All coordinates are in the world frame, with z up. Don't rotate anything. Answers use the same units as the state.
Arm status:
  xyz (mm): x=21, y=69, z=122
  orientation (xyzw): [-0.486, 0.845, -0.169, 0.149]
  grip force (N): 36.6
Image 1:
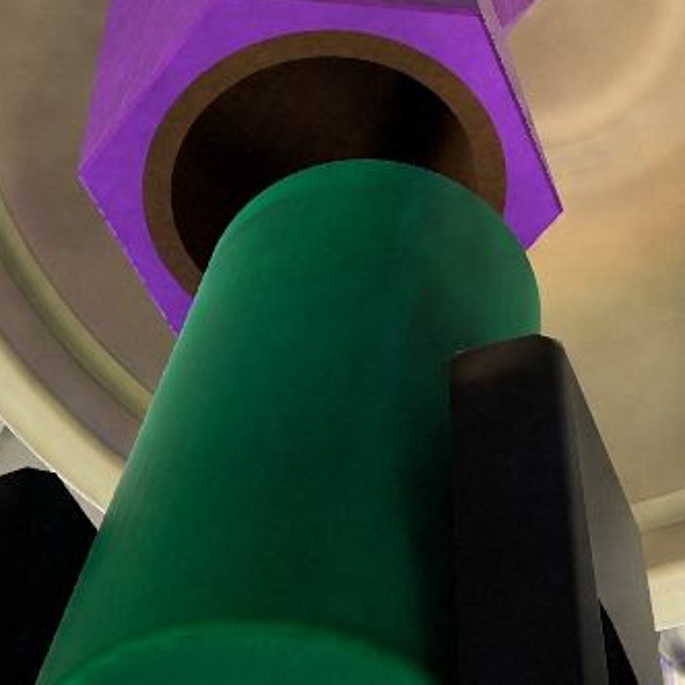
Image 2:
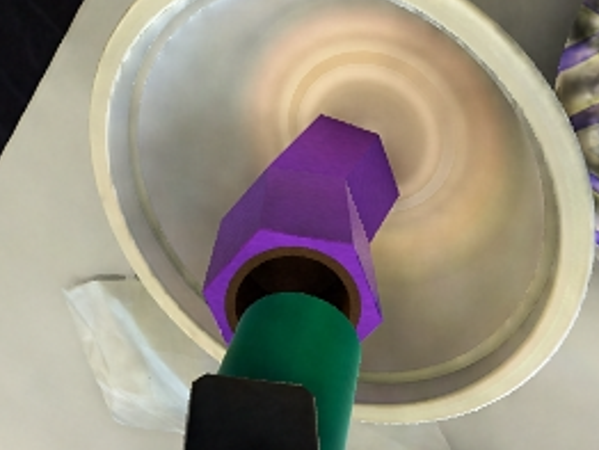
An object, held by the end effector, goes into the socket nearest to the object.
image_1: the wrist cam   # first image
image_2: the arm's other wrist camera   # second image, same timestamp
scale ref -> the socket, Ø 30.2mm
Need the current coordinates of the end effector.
x=21, y=69, z=122

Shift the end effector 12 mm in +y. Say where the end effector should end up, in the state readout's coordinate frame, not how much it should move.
x=21, y=81, z=122
